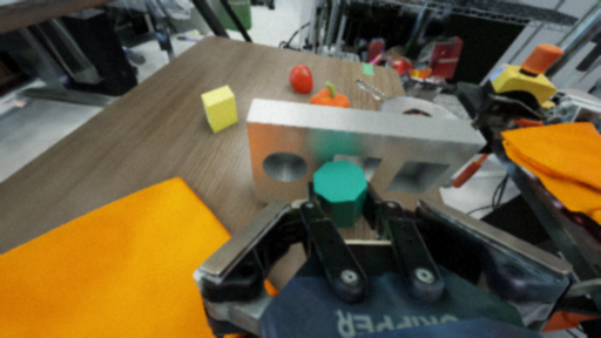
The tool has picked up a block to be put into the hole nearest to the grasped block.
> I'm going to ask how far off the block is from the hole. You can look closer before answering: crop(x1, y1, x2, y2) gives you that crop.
crop(270, 120, 420, 270)
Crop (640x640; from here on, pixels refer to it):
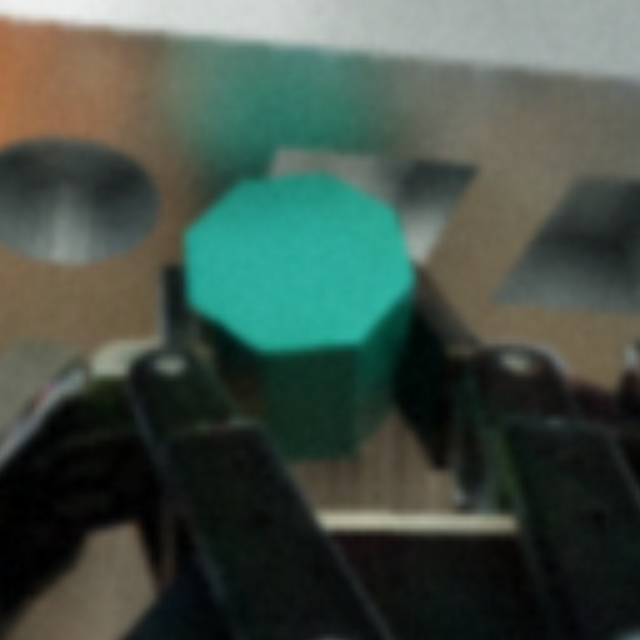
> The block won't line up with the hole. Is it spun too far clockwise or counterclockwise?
It's spun 15.6° too far counterclockwise.
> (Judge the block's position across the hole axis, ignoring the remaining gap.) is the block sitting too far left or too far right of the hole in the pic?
too far left
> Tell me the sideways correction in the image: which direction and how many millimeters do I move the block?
Right, 12.1 mm
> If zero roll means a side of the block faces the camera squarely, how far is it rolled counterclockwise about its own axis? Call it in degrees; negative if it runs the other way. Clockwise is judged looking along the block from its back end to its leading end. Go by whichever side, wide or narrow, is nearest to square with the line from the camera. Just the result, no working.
-2.9
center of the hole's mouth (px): [346, 228]
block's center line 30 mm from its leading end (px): [305, 377]
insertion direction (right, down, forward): [0.02, -0.76, 0.65]
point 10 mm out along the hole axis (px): [353, 269]
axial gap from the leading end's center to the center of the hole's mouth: 0.0023 m
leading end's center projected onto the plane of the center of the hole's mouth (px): [285, 235]
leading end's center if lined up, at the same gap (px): [348, 238]
